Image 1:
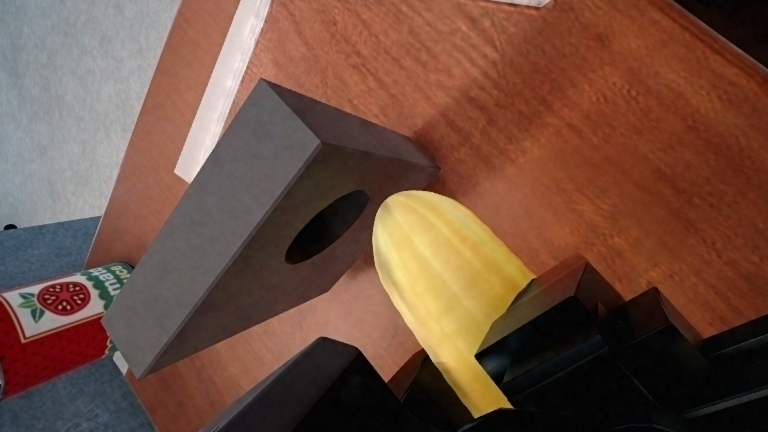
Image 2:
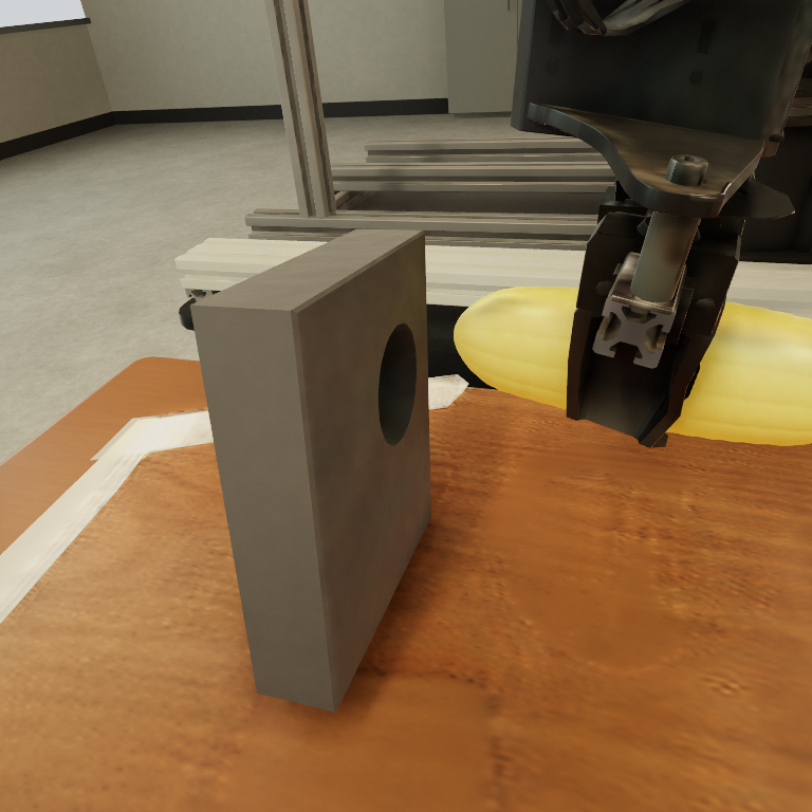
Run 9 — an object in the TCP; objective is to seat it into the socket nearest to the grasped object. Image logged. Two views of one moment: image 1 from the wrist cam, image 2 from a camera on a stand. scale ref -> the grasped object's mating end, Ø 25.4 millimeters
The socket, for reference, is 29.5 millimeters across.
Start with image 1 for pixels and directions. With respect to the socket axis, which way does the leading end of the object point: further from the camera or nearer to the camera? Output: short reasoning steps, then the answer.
If it were straight, the object would be seen about 75° from end-on
It's seen about 80° from end-on
Its tail end leans 80 - 75 = 5° further from the camera, so its leading end points nearer to the camera
Answer: Nearer
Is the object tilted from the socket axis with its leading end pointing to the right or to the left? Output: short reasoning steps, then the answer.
Leading end at [386, 199]
30 mm back along its center line: [471, 299]
If it were straight, that would be at [478, 295]
The difference has a component of 6.5 px to the left
At about 4.49 px/mm, that's 6.5 / 4.49 = 1.4 mm
Its tail end leans asin(1.4 / 30) = 3° that way, so its leading end points to the right
Answer: Right
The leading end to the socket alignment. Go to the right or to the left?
Left
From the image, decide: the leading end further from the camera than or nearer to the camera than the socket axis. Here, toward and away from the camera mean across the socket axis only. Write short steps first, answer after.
Image 1: leading end at [386, 199], socket at [329, 227]
Image 2: leading end at [455, 330], socket at [399, 384]
Let g be the gap along the axis, d the offset away from image 1's camera, and s the offset to the right in image 1
s ≈ 15.7 mm
In image 1 it looks 3.8 mm out along the axis: 0.95 g + 0.3 d - 0.02 s = 3.8
In image 2 it looks -15.1 mm across the axis (down is positive): 1.0 d - 0.02 s = -15.1
Solving: g = 9.0 mm, d = -14.8 mm
Answer: Nearer
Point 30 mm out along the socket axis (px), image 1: [402, 310]
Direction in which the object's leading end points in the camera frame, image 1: [-0.64, -0.76, 0.15]
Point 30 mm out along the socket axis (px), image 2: [524, 395]
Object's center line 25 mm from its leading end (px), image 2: [551, 345]
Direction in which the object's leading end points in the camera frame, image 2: [-0.93, -0.18, 0.33]
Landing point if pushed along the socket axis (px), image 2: [421, 328]
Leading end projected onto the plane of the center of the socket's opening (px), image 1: [362, 173]
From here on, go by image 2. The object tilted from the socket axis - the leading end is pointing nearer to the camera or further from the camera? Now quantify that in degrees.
3° further
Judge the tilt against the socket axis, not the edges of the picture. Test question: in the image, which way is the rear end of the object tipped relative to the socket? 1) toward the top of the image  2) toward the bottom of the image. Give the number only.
2
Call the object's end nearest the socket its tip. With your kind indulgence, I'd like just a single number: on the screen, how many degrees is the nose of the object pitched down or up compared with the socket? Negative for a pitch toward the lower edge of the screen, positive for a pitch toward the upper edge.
+5°
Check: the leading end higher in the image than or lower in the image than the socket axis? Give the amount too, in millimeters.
14.3 mm higher
